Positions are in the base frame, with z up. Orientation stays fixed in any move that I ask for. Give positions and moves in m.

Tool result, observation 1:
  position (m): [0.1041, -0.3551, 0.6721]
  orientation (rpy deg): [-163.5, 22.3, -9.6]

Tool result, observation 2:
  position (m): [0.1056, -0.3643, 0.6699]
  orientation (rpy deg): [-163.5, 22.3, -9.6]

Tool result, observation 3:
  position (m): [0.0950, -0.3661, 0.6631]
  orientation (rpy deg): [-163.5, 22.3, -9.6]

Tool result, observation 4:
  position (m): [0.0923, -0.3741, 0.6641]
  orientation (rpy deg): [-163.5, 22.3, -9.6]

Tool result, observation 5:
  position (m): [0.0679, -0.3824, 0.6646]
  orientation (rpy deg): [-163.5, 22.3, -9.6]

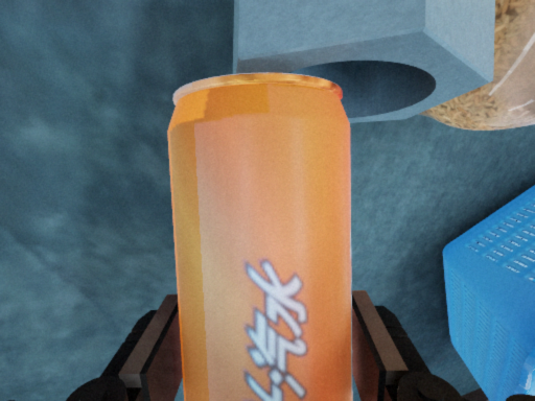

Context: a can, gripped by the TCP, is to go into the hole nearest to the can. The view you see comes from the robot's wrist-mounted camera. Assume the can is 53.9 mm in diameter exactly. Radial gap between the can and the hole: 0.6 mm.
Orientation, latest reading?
[-163.5, 22.3, -9.6]
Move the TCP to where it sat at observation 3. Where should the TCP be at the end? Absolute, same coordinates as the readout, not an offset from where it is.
[0.0950, -0.3661, 0.6631]
